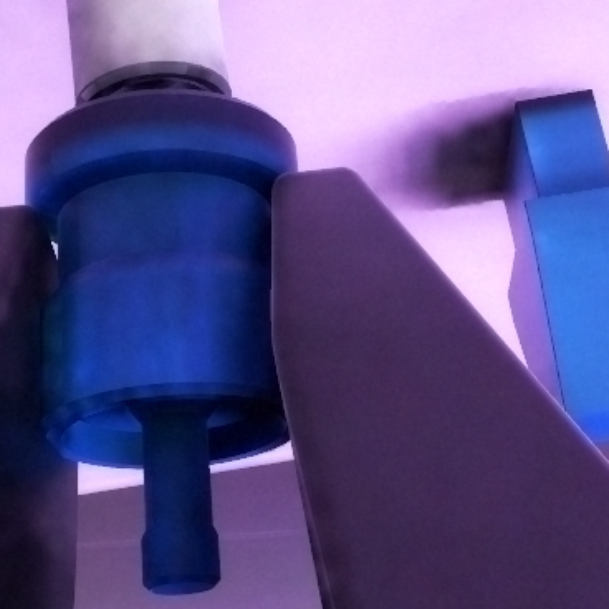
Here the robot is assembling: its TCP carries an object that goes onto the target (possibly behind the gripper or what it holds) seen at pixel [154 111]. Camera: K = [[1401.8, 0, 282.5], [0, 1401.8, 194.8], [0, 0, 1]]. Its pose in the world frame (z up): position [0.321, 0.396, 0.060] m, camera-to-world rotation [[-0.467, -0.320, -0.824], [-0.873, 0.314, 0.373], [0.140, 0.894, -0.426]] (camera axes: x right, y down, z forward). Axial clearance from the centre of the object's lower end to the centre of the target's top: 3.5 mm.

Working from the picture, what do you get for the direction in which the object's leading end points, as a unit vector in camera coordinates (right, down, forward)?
[-0.08, -0.90, 0.44]
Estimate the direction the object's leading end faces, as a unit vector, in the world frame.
[-0.04, -0.05, -1.00]
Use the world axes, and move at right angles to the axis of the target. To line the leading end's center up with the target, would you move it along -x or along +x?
-x
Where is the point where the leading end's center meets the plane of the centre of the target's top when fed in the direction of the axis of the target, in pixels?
(154, 94)
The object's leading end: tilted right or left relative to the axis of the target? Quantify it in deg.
right, 3°
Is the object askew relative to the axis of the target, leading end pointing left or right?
right
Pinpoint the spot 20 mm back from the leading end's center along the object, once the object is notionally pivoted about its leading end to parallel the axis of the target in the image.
(207, 544)
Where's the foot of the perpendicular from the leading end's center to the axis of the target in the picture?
(161, 169)
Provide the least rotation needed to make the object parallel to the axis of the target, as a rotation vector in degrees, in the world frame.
[3, -2, 0]
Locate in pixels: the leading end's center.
(161, 153)
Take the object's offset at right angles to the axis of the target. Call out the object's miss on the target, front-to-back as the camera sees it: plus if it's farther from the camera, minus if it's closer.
-2 mm
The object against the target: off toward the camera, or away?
toward the camera
